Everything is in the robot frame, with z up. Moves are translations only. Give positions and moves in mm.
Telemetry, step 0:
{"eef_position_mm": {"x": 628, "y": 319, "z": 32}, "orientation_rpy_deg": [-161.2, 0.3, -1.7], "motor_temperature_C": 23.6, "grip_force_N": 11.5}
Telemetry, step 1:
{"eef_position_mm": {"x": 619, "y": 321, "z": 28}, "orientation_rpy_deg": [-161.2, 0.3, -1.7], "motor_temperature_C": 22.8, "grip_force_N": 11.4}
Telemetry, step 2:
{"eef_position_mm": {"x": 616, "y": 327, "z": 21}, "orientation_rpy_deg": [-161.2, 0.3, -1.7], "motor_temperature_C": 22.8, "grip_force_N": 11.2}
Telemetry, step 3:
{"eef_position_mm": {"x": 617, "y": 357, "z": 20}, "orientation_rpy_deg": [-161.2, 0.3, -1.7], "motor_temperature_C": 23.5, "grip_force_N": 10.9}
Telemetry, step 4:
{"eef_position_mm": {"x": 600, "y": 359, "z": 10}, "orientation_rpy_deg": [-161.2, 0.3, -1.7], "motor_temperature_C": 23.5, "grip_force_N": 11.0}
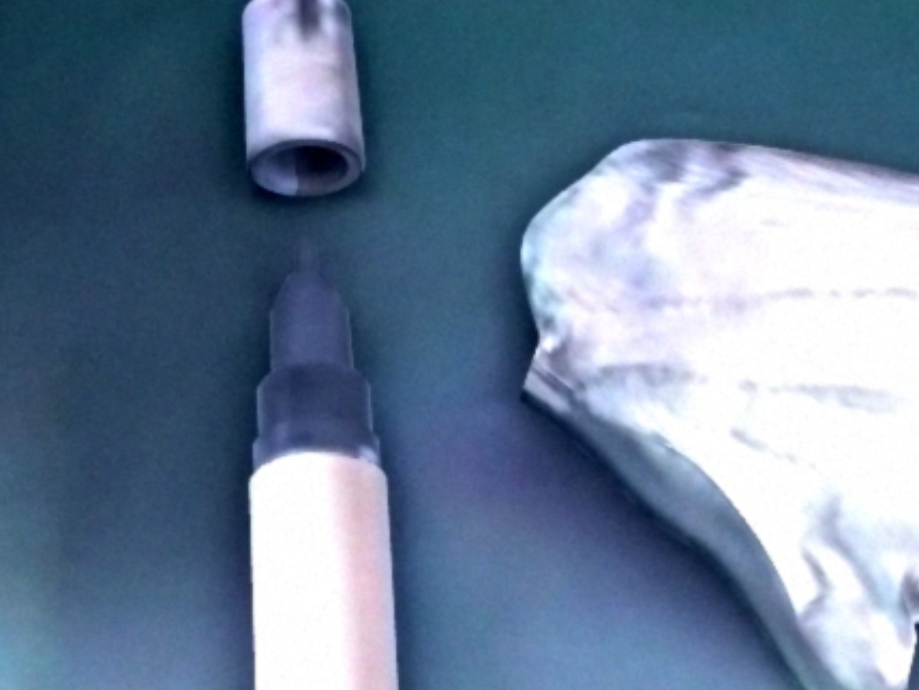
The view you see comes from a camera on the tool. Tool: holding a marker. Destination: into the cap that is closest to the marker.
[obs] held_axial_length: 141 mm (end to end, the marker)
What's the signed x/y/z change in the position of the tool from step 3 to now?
{"x": -17, "y": 2, "z": -10}

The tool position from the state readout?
{"x": 600, "y": 359, "z": 10}
